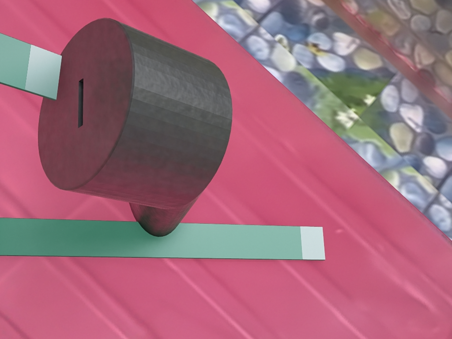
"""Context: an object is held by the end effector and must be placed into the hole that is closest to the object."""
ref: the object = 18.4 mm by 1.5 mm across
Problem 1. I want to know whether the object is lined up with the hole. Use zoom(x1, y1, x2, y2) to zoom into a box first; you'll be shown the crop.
zoom(0, 0, 170, 170)
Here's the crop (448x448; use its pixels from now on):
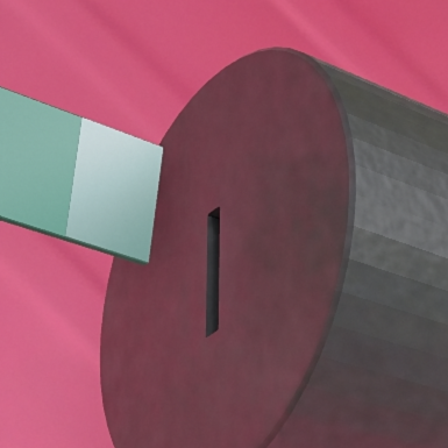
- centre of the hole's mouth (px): [212, 271]
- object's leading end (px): [153, 205]
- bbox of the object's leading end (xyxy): [143, 147, 163, 264]
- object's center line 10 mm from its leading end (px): [90, 184]
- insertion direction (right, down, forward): [0.72, 0.19, 0.67]
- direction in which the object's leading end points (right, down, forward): [0.71, 0.20, 0.68]
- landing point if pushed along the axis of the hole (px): [203, 221]
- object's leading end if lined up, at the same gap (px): [161, 255]
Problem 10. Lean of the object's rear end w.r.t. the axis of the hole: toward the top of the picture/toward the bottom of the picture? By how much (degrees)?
1 degree up
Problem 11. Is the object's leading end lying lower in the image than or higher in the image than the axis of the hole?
higher
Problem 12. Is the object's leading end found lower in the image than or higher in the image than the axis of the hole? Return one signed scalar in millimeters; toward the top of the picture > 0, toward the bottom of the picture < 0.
6.6
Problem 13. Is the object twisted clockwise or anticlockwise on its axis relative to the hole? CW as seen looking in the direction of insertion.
clockwise
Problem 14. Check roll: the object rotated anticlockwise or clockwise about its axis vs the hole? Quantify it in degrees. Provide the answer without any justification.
9 degrees clockwise
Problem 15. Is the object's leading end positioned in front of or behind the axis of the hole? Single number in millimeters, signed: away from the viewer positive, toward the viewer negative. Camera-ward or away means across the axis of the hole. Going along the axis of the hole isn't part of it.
7.2
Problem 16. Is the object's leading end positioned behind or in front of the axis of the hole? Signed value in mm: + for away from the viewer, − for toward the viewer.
7.2
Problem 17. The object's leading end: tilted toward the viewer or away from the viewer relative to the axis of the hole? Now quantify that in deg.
0 degrees
